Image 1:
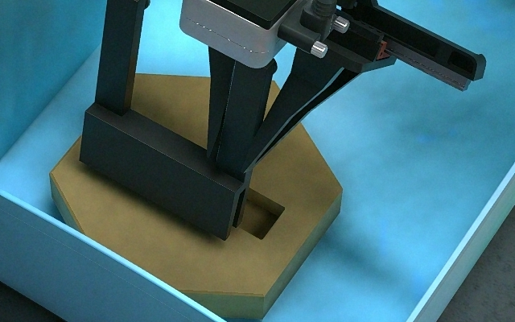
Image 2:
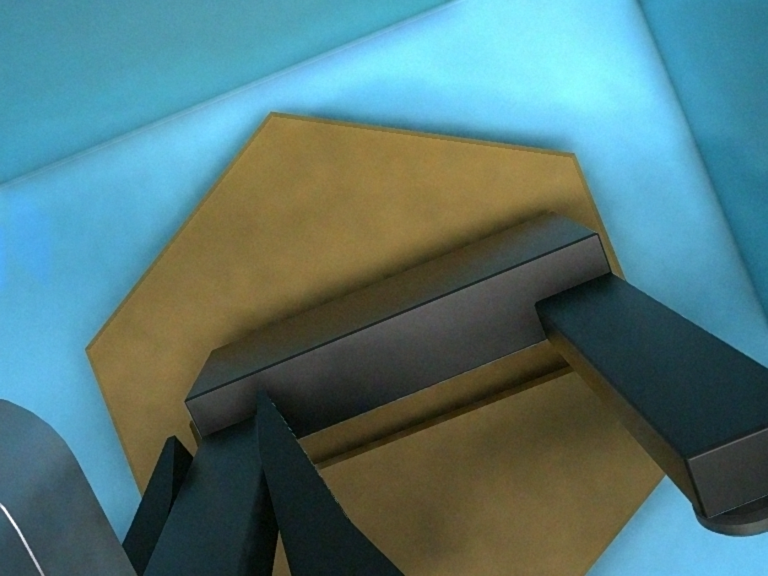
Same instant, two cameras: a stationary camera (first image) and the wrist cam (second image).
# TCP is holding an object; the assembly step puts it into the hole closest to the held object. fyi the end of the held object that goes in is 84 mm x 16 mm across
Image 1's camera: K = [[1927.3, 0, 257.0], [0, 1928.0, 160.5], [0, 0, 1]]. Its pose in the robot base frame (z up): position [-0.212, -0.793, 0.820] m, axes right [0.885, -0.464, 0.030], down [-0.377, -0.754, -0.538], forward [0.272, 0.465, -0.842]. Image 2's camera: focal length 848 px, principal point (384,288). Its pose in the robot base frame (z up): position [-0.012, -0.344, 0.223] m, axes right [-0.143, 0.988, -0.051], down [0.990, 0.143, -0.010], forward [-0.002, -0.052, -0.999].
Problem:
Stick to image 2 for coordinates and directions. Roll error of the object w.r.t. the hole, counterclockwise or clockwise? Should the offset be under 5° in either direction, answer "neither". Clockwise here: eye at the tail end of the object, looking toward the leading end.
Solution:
neither
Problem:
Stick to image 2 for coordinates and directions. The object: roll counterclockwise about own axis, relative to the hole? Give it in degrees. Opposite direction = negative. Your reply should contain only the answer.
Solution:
1
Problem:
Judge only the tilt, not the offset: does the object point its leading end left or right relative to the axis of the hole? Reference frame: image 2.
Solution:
Left
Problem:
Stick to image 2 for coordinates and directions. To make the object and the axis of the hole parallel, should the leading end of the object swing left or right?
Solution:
Right
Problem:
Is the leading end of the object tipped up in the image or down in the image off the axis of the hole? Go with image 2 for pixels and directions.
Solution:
Up
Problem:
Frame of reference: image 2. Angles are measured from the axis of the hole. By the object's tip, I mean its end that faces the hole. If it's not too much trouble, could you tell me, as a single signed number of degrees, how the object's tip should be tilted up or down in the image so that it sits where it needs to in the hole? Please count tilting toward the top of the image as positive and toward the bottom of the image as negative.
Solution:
-13°
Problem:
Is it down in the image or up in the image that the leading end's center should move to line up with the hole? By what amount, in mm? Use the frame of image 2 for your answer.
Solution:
Down, 19 mm
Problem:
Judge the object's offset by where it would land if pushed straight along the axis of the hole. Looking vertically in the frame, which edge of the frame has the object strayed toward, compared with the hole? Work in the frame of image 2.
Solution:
The top edge
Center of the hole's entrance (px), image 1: (196,180)
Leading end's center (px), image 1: (159,191)
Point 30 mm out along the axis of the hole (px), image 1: (196,146)
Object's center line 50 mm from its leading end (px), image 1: (171,117)
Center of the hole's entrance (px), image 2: (382,395)
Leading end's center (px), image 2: (394,312)
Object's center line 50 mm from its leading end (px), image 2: (411,381)
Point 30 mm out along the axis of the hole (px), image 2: (374,413)
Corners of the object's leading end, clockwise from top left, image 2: (210,350), (554,209), (578,274), (239,411)
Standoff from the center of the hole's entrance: 4 mm
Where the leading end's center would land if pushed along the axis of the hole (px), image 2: (394,312)
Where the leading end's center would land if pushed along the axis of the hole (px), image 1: (159,195)
